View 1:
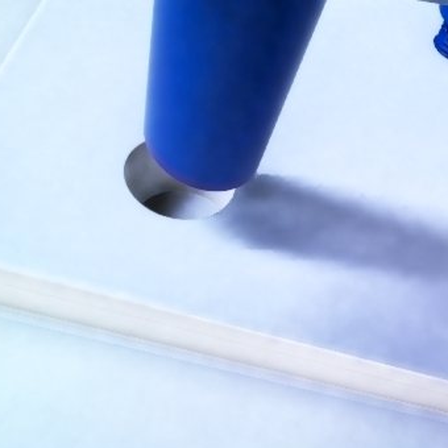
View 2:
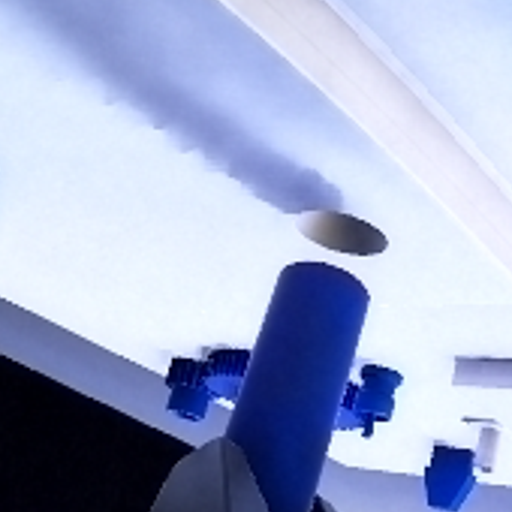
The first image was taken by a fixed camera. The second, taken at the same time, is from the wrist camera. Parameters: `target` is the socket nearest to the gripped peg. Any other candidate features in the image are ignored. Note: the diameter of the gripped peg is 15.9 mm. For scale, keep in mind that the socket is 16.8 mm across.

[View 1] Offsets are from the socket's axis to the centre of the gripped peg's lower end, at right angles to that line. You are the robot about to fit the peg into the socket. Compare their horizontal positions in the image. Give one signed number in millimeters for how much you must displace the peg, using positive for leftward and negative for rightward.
+3.3 mm

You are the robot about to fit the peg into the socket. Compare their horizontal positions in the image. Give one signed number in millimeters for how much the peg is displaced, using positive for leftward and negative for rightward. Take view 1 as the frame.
-3.3 mm

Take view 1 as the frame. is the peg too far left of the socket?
no

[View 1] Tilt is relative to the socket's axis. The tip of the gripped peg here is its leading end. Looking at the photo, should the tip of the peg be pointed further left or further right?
It should be pointed further right.

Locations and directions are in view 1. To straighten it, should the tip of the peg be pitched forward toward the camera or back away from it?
The tip should be pitched forward toward the camera.

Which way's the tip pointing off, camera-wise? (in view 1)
Away from the camera.

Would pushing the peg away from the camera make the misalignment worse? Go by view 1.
No
